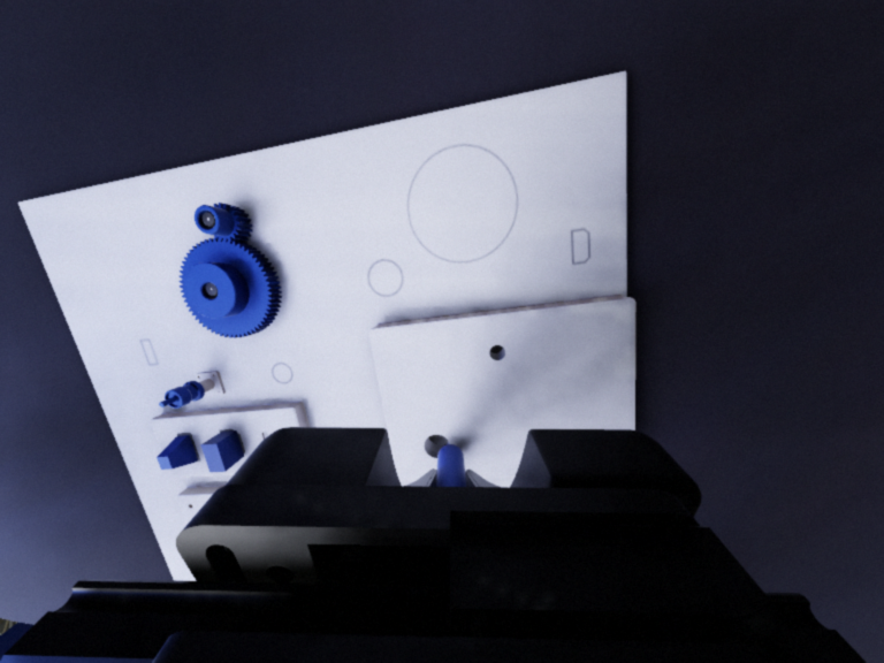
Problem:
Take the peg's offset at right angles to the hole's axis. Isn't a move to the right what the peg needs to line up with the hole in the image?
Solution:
No
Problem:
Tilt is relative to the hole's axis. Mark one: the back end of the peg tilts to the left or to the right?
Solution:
right
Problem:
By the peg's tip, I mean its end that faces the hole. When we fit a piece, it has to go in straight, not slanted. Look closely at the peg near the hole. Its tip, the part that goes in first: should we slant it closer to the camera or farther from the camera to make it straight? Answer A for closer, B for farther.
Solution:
A
